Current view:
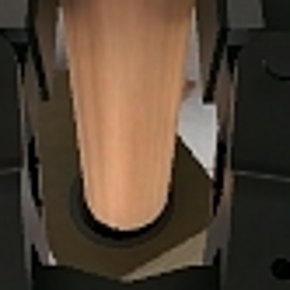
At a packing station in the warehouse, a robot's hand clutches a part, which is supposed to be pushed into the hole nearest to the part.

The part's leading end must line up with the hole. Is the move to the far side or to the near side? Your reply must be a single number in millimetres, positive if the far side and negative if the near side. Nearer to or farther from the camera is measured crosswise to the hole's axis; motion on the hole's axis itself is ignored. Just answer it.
0.0
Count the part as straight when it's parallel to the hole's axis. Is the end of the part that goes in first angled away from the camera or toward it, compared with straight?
away
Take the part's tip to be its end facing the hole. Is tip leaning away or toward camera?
away
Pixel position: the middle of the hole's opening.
x=121, y=198
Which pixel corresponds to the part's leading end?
x=126, y=192
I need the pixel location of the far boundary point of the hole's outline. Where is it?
x=117, y=159
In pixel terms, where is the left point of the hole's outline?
x=76, y=202
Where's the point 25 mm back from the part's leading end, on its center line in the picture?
x=126, y=154
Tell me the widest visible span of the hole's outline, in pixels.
89
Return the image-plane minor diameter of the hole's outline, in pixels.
80
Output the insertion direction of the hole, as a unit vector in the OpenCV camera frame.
[0.06, 0.57, 0.82]
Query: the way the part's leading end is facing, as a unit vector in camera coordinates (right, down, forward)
[0.02, 0.54, 0.84]
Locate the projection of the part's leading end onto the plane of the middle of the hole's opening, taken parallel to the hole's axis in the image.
x=126, y=197
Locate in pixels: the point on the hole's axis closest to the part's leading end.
x=120, y=192
